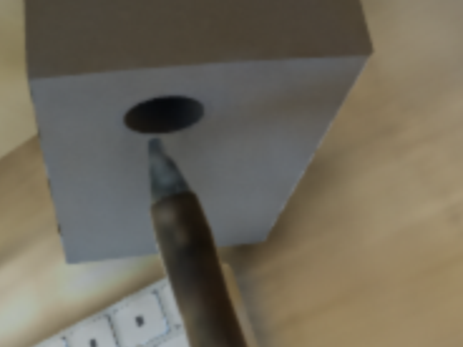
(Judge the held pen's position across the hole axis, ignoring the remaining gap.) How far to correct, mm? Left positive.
-2.6 mm
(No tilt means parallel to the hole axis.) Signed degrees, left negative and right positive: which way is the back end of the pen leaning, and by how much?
+9°
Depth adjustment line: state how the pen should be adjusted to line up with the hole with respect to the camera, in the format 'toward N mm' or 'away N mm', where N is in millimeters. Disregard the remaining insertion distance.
toward 5.4 mm
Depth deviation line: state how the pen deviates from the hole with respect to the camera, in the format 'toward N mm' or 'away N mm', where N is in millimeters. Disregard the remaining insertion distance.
away 5.4 mm
